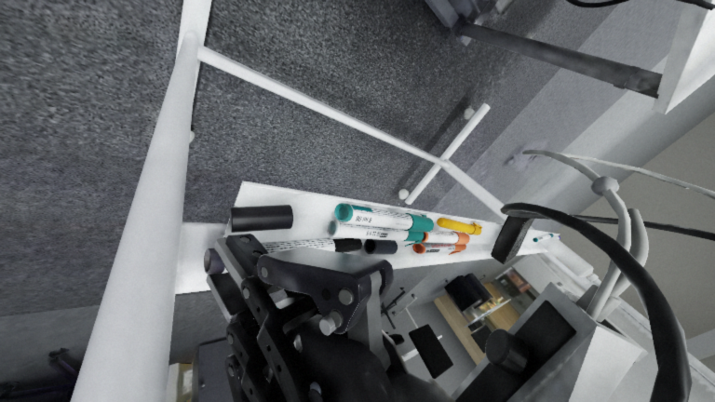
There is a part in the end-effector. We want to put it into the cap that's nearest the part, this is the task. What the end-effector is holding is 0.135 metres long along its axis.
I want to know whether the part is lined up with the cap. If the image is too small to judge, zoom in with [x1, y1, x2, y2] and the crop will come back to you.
[320, 190, 420, 290]
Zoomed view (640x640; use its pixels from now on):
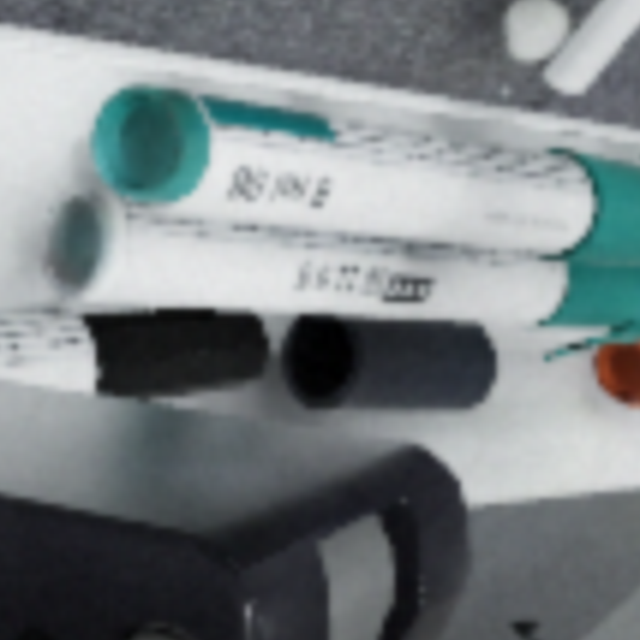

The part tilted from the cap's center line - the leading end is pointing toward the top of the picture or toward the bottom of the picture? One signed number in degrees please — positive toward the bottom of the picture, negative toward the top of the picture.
-6.9

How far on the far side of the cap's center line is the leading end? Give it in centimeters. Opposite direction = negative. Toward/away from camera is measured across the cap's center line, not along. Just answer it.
-0.50

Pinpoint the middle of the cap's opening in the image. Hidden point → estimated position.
(321, 355)

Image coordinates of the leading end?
(238, 345)

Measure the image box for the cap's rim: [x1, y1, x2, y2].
[290, 312, 353, 398]

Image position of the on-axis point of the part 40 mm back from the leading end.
(48, 365)

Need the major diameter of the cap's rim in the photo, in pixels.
86 px

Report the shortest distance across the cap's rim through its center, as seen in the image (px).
63 px

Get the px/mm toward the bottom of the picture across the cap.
5.7

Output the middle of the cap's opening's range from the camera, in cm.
26.0 cm

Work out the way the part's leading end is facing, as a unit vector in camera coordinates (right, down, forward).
[0.68, 0.07, 0.73]

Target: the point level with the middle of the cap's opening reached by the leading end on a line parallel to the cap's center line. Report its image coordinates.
(342, 352)
